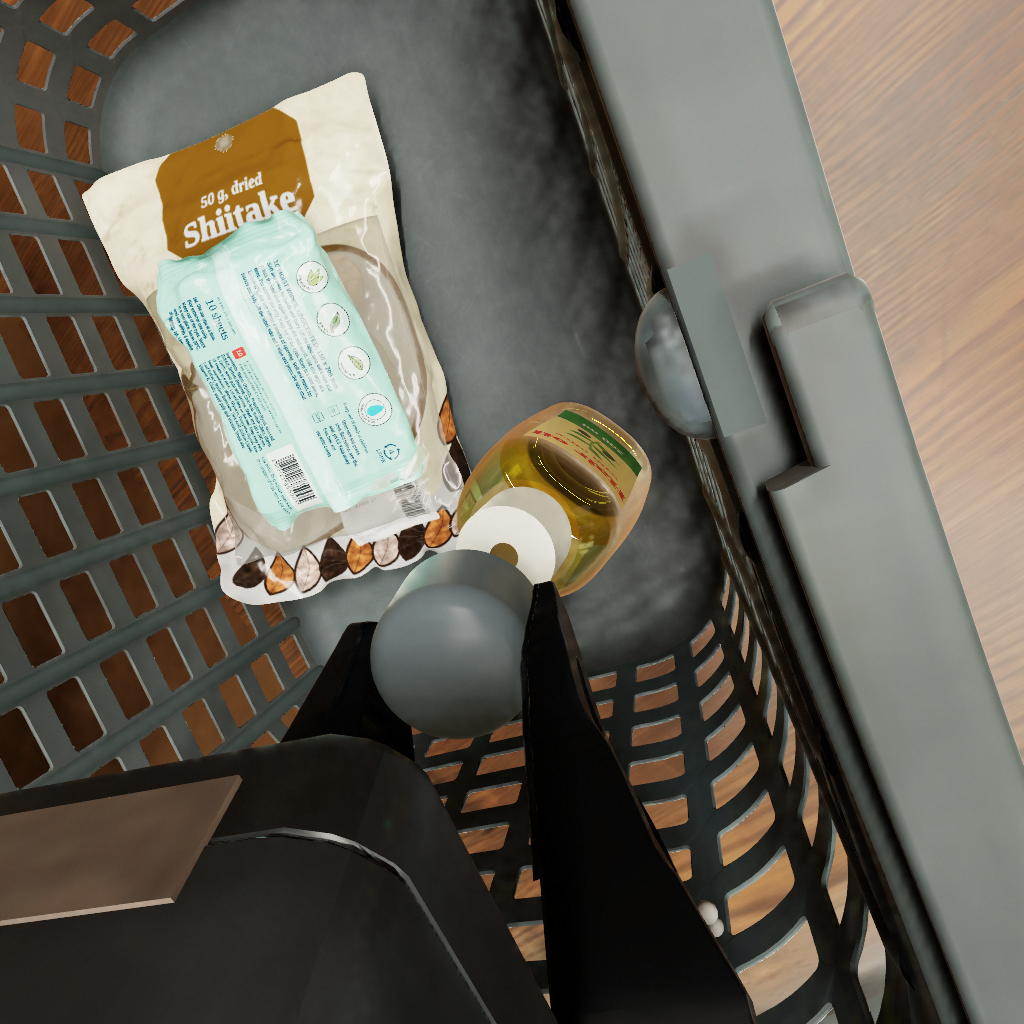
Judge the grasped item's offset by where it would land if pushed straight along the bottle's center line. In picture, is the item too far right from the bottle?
Yes

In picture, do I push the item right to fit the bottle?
No

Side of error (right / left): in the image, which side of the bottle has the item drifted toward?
Right

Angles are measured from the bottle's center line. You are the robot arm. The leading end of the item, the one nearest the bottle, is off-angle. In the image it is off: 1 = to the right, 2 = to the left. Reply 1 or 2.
2

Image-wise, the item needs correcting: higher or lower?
Higher

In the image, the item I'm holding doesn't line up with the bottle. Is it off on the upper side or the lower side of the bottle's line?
lower

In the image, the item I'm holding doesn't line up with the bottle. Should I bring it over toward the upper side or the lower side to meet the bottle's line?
upper
